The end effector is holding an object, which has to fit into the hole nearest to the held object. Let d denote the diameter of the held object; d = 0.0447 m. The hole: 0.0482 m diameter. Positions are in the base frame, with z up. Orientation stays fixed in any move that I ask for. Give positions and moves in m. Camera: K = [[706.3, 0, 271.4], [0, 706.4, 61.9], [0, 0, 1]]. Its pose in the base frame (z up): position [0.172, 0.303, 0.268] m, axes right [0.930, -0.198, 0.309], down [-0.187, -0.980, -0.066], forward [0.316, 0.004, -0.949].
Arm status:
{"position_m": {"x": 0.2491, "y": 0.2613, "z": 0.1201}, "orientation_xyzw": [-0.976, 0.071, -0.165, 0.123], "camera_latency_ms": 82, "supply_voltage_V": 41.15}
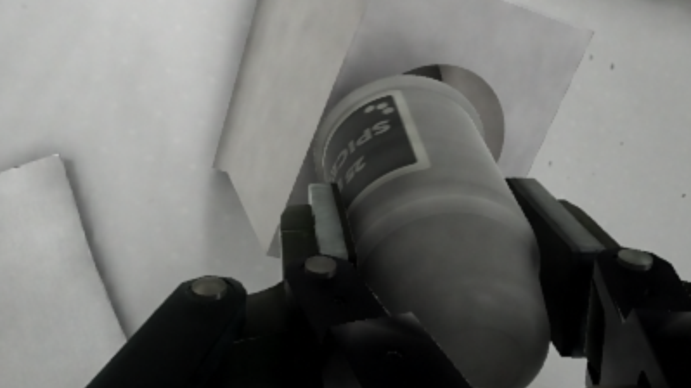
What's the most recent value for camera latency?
82 ms

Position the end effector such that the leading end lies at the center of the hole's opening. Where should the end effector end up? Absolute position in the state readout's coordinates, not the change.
{"x": 0.2625, "y": 0.2584, "z": 0.1124}
